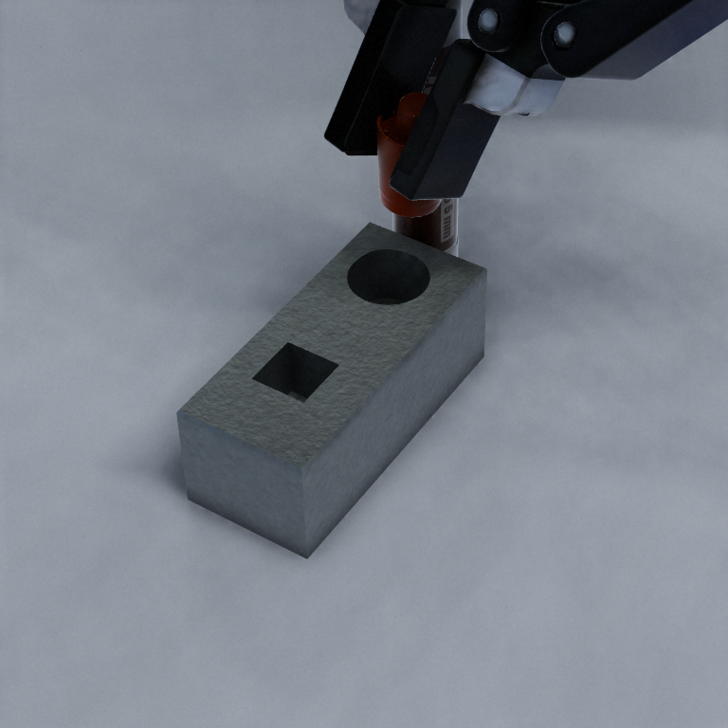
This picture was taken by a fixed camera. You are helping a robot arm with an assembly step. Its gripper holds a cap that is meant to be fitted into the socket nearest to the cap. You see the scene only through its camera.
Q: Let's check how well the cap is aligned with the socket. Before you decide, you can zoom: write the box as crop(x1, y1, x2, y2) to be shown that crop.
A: crop(220, 10, 600, 390)
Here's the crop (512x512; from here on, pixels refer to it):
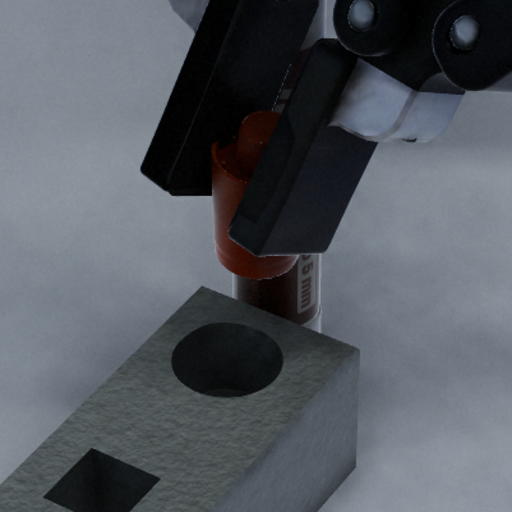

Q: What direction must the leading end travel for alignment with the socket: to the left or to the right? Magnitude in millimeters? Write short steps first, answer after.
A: Leading end at [256, 250], socket at [226, 359]
Gap along the axis ≈ 26.8 mm
Pushed straight in, it lands at [257, 366]
Its miss has a component of 30.2 px to the right
Scale that way ≈ 5.43 px/mm
Offset = 30.2 / 5.43 = 5.6 mm
Answer: left, 5.6 mm

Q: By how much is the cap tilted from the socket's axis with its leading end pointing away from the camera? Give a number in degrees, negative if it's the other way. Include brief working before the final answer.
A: If it were straight, the cap would be seen about 52° from end-on
It's seen about 47° from end-on
Its rear end leans 52 - 47 = 5° nearer to the camera, so its leading end points further from the camera
Answer: 5

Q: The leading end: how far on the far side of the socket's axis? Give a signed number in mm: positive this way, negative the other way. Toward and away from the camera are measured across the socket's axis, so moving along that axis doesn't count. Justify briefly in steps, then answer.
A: Leading end at [256, 250], socket at [226, 359]
Gap along the axis ≈ 26.8 mm
Pushed straight in, it lands at [257, 366]
Its miss has a component of 7.1 px nearer to the camera
Scale that way ≈ 3.57 px/mm
Offset = 7.1 / 3.57 = 2.0 mm
Answer: -2.0
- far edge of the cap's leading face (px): [256, 221]
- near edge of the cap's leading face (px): [256, 280]
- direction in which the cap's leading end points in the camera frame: [-0.04, 0.67, 0.74]
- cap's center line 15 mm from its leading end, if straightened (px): [256, 181]
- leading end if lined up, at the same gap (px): [225, 244]
